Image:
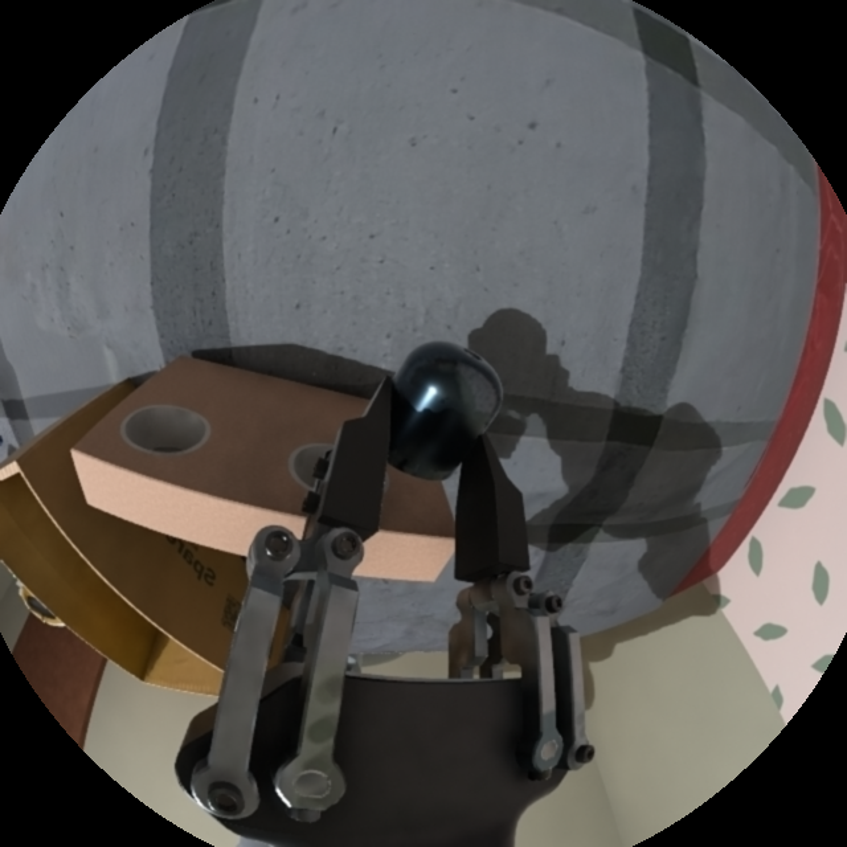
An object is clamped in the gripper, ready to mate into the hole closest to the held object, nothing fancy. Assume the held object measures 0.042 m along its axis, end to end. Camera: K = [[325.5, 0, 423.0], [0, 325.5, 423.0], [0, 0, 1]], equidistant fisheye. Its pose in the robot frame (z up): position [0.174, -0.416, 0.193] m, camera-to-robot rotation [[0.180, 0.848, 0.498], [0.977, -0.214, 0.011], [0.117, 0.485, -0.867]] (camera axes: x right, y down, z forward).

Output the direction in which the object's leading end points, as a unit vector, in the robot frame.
[0.76, -0.64, -0.06]
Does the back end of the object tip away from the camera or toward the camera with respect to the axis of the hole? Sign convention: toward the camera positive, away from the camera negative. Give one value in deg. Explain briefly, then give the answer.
Leading end at (410, 448)
30 mm back along its center line: (453, 383)
If it were straight, that would be at (439, 375)
The difference has a component of 0.9 px toward the camera
At about 0.93 px/mm, that's 0.9 / 0.93 = 1.0 mm
Its back end leans asin(1.0 / 30) = 2° that way, so its leading end points away from the camera
Answer: +2
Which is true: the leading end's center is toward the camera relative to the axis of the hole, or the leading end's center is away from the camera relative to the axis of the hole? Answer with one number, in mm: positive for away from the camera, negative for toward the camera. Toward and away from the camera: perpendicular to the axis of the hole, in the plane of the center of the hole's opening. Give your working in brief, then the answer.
Leading end at (410, 448), hole at (339, 470)
Gap along the axis ≈ 21.7 mm
Pushed straight in, it lands at (393, 491)
Its miss has a component of 3.0 px toward the camera
Scale that way ≈ 1.51 px/mm
Offset = 3.0 / 1.51 = 2.0 mm
Answer: -2.0
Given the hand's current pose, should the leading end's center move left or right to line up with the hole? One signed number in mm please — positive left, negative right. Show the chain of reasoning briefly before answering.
Leading end at (410, 448), hole at (339, 470)
Gap along the axis ≈ 21.7 mm
Pushed straight in, it lands at (393, 491)
Its miss has a component of 57.9 px right
Scale that way ≈ 2.47 px/mm
Offset = 57.9 / 2.47 = 23.4 mm
Answer: +23.4
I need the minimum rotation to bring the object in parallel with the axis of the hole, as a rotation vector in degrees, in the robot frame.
[-2, -3, 10]
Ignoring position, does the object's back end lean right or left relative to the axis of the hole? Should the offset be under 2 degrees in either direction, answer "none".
Right
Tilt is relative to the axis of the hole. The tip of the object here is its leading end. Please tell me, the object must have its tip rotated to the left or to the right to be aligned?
To the right.
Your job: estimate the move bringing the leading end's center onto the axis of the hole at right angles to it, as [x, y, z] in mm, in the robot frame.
[-11.6, -19.6, -6.0]
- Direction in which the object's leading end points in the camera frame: [-0.50, 0.76, 0.43]
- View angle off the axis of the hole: 52 degrees
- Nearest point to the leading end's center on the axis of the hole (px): (351, 425)
